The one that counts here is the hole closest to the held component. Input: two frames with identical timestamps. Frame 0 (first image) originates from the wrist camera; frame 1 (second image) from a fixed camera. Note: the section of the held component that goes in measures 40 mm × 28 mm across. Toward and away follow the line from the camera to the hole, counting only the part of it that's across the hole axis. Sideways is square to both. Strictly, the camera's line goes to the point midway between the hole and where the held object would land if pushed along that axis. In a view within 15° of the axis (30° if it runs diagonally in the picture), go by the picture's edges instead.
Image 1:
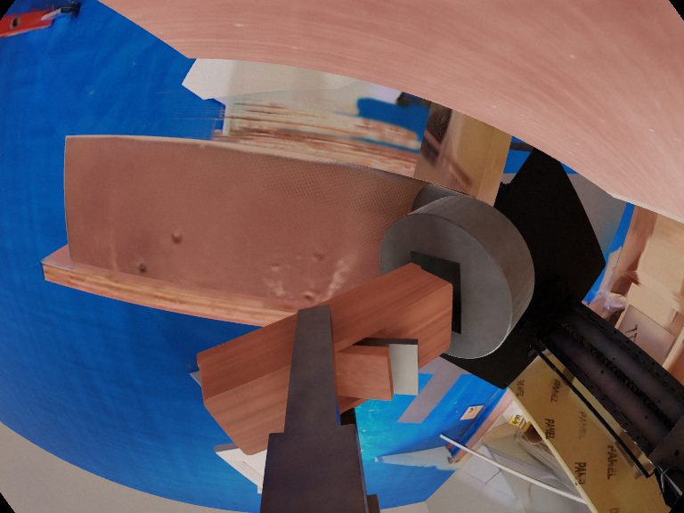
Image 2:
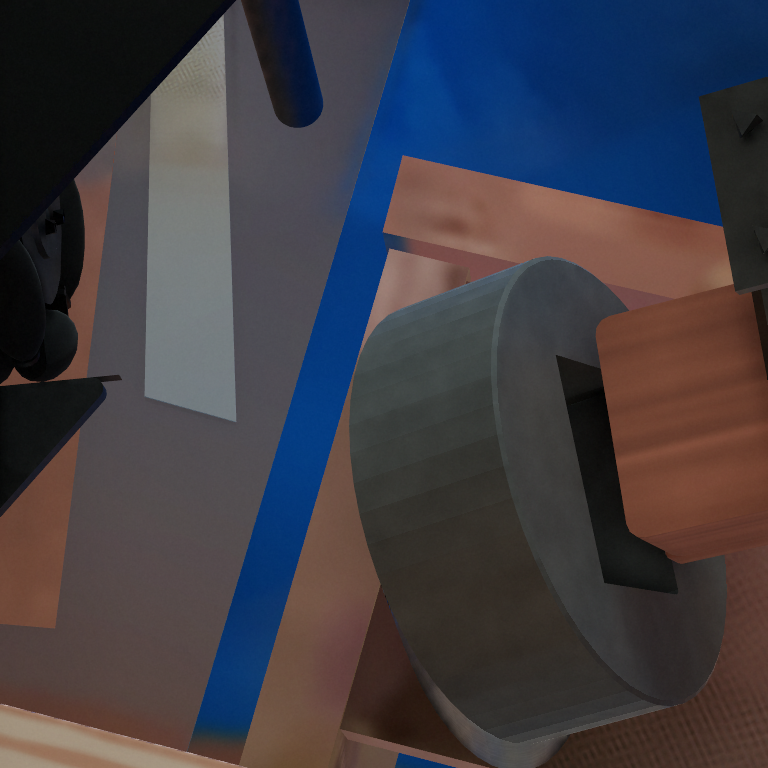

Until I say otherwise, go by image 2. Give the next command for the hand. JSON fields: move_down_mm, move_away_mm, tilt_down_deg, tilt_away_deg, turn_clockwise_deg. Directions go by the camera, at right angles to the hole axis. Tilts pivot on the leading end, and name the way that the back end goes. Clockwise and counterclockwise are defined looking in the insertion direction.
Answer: {"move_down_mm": 4.4, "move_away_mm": -0.8, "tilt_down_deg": -5, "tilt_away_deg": -8, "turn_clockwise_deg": -2}
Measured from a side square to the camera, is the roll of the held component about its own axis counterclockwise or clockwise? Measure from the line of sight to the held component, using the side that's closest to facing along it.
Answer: clockwise
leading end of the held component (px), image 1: [431, 305]
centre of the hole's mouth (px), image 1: [436, 293]
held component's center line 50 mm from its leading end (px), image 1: [345, 352]
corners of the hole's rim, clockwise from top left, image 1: [409, 250], [459, 263], [460, 334], [418, 315]
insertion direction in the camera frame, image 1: [0.78, -0.41, 0.47]
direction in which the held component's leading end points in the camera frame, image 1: [0.87, -0.34, 0.36]
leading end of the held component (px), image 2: [636, 444]
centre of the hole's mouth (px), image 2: [618, 476]
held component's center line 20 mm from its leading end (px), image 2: [743, 419]
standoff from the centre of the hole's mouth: 5 mm
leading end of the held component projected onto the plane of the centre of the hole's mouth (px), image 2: [612, 452]
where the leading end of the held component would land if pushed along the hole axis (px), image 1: [437, 300]
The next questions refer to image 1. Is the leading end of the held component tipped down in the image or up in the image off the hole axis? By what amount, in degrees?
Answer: down, 8°
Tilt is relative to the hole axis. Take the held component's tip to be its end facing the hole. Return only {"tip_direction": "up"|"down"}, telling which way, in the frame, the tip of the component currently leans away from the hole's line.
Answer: {"tip_direction": "down"}
